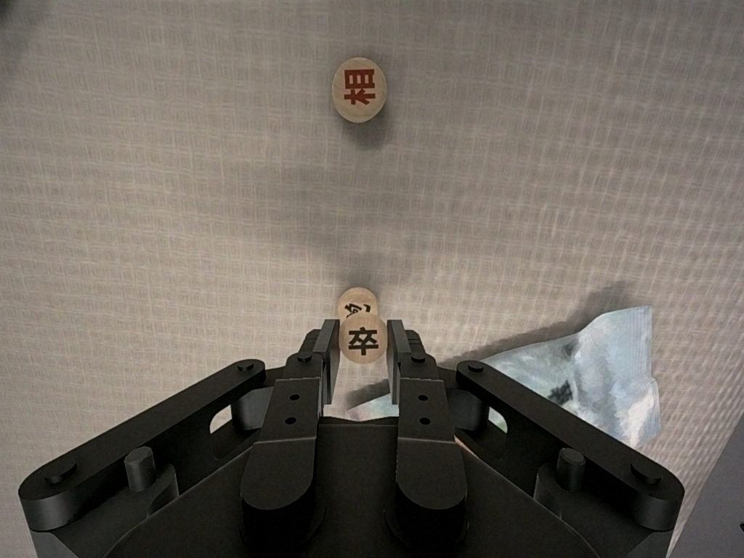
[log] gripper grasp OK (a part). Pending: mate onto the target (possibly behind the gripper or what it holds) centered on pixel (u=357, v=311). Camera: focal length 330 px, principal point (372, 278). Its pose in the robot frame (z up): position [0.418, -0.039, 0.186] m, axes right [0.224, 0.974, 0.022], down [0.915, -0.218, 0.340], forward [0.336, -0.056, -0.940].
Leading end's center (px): (363, 333)
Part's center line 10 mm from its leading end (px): (363, 340)
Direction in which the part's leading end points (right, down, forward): [-0.01, -0.15, 0.99]
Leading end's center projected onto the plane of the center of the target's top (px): (363, 308)
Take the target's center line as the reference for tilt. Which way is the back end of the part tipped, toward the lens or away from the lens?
Toward the lens
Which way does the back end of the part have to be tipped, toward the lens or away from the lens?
Away from the lens
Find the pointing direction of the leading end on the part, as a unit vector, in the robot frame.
[0.19, -0.03, -0.98]
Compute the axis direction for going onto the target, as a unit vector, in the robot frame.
[0.00, 0.00, -1.00]
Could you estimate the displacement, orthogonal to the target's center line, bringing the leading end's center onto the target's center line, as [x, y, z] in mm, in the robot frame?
[1.5, -3.8, 0.0]
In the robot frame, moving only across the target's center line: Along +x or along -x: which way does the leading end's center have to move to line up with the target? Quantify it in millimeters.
+x, 1.5 mm
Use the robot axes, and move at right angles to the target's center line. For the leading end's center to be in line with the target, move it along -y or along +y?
-y
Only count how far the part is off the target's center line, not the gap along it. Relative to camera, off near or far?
Near
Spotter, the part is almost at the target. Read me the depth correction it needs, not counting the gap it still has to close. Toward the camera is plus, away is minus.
-2.5 mm
